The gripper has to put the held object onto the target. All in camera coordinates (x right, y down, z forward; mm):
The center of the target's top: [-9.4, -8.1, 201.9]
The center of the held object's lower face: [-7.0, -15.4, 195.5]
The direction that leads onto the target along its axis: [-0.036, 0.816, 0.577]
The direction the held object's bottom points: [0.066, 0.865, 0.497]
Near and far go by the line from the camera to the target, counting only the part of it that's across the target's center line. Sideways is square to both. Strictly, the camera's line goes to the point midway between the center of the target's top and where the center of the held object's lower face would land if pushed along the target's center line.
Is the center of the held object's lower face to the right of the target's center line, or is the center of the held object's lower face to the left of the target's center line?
Right

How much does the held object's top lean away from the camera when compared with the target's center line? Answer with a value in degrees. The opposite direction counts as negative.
5.6

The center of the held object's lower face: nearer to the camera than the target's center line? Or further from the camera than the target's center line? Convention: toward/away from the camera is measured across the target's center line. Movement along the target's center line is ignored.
Nearer

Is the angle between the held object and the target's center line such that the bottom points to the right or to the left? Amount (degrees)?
Right, 5.7°
